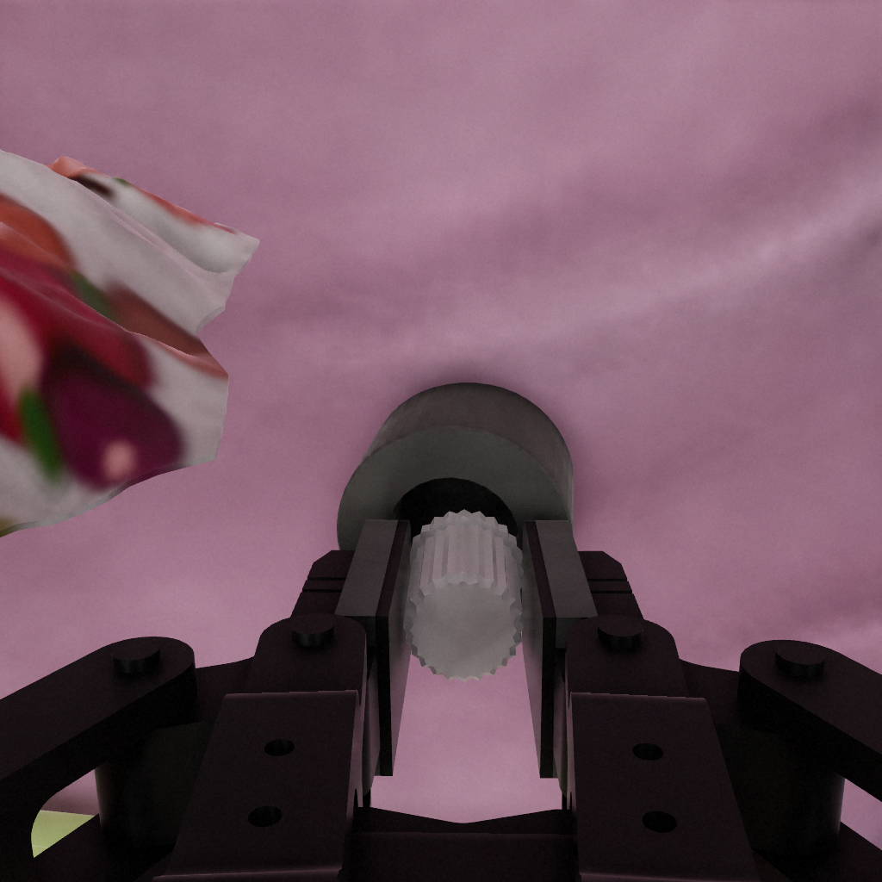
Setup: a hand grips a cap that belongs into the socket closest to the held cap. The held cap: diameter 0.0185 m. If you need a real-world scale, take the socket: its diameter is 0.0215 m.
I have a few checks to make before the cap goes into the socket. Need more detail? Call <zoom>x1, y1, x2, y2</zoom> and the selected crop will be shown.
<zoom>330, 440, 600, 710</zoom>
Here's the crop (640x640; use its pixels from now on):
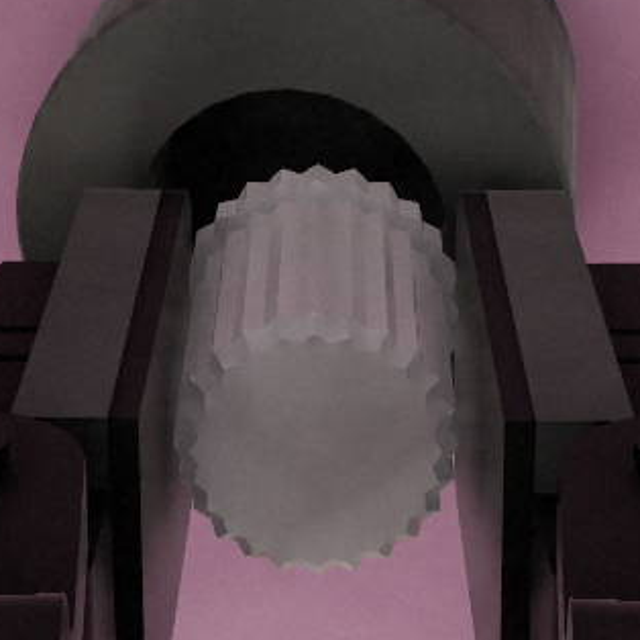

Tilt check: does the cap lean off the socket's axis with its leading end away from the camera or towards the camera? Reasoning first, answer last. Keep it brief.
Leading end at (319, 296)
20 mm back along its center line: (316, 427)
If it were straight, that would be at (281, 448)
The difference has a component of 28.2 px towards the camera
At about 14.94 px/mm, that's 28.2 / 14.94 = 1.9 mm
Its rear end leans asin(1.9 / 20) = 5° that way, so its leading end points away from the camera
=> Away

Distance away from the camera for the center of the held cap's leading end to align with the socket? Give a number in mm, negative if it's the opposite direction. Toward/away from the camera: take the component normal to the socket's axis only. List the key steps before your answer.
Leading end at (319, 296), socket at (290, 236)
Gap along the axis ≈ 4.7 mm
Pushed straight in, it lands at (326, 266)
Its miss has a component of 18.8 px away from the camera
Scale that way ≈ 13.19 px/mm
Offset = 18.8 / 13.19 = 1.4 mm
=> -1.4

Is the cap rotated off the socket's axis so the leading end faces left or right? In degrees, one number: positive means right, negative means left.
-5
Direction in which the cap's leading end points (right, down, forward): [0.03, -0.26, 0.96]
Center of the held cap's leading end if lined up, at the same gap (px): (281, 266)
